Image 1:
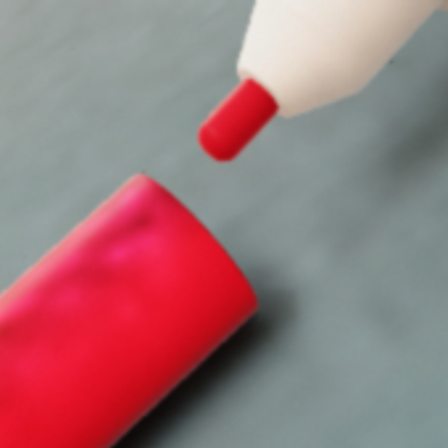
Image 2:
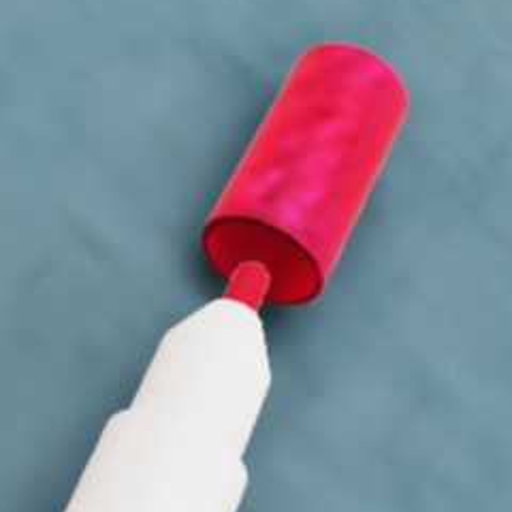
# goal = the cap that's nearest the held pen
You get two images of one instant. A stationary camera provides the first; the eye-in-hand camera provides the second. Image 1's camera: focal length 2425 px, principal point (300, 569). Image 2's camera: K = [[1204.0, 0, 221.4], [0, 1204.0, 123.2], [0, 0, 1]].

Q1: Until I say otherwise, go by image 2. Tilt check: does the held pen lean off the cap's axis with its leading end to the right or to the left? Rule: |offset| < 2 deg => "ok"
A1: left
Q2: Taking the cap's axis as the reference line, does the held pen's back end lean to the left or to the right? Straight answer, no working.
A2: right
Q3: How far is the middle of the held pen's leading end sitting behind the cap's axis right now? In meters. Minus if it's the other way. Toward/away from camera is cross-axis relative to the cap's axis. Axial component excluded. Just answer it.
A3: -0.0064
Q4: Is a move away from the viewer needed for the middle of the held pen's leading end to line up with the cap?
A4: yes
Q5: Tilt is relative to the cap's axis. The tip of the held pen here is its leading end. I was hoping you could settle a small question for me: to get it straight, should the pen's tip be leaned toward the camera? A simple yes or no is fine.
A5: Yes
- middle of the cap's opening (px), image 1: (198, 241)
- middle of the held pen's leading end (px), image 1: (207, 153)
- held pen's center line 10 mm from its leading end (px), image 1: (286, 67)
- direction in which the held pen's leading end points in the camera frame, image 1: [-0.66, 0.74, -0.10]
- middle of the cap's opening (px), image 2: (260, 262)
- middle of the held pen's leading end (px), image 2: (256, 267)
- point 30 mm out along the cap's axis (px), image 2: (146, 484)
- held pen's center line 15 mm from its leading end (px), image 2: (208, 378)
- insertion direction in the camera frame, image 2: [0.41, -0.68, 0.61]
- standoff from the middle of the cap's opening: 0.0050 m
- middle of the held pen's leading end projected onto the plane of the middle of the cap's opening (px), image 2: (273, 234)
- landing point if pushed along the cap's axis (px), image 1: (164, 192)
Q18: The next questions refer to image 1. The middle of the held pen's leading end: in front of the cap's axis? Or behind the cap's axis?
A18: in front
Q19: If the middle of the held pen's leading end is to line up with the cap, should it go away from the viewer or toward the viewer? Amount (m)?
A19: away, 0.0041 m
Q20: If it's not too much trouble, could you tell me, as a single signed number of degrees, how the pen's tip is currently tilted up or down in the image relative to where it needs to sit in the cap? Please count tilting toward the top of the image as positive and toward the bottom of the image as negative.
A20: -4.9°
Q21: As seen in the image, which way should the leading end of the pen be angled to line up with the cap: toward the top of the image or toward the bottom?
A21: top
